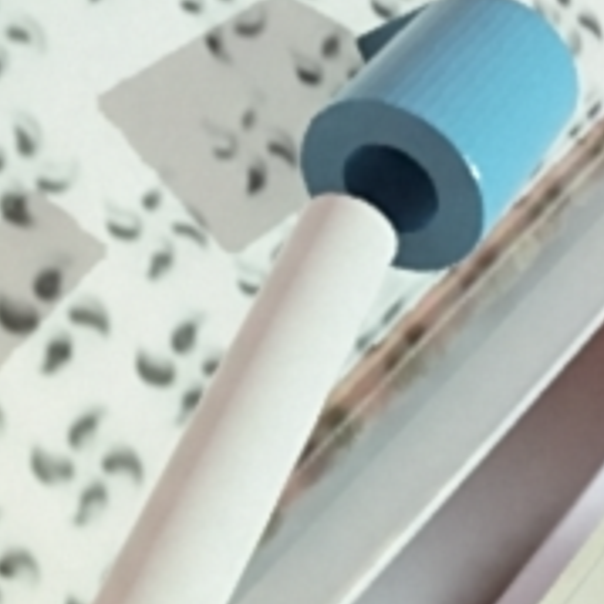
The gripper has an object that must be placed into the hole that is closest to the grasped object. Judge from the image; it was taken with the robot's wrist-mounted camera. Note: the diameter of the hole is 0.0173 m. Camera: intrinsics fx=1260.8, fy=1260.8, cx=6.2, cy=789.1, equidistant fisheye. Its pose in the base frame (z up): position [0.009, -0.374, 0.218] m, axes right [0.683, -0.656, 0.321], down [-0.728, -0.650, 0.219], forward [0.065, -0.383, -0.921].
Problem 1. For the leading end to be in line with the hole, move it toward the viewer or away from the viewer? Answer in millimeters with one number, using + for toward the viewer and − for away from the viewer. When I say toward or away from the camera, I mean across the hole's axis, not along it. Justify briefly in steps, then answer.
Leading end at [348, 231], hole at [390, 189]
Gap along the axis ≈ 17.9 mm
Pushed straight in, it lands at [397, 174]
Its miss has a component of 16.1 px toward the viewer
Scale that way ≈ 4.42 px/mm
Offset = 16.1 / 4.42 = 3.6 mm
Final answer: -3.6
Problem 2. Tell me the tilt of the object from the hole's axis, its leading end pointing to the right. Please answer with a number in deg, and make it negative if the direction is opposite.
-10
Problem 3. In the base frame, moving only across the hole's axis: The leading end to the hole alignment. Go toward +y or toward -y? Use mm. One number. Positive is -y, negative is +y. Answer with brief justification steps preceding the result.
Move to the right ≈ 0.6 mm, along [0.07, -0.95, 0.32]
Move away from the viewer ≈ 3.6 mm, along [-0.21, -0.33, -0.92]
y: 0.6 × -0.95 + 3.6 × -0.33 = -1.8 mm
Final answer: 1.8
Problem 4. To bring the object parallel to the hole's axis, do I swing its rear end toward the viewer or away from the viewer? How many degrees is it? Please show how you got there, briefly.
If it were straight, the object would be seen about 45° from end-on
It's seen about 49° from end-on
Its rear end leans 49 - 45 = 4° away from the viewer, so its leading end points toward the viewer
Final answer: 4° toward
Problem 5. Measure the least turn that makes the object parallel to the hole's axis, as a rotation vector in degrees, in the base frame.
[-2, 0, -10]
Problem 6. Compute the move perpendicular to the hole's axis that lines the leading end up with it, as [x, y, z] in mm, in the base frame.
[-0.7, -1.7, -3.2]
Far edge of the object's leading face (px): [327, 255]
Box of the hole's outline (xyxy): [342, 143, 438, 233]
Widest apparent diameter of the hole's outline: 107 px
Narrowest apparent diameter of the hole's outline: 75 px
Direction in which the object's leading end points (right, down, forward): [0.46, -0.87, 0.20]
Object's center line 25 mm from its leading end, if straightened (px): [268, 324]
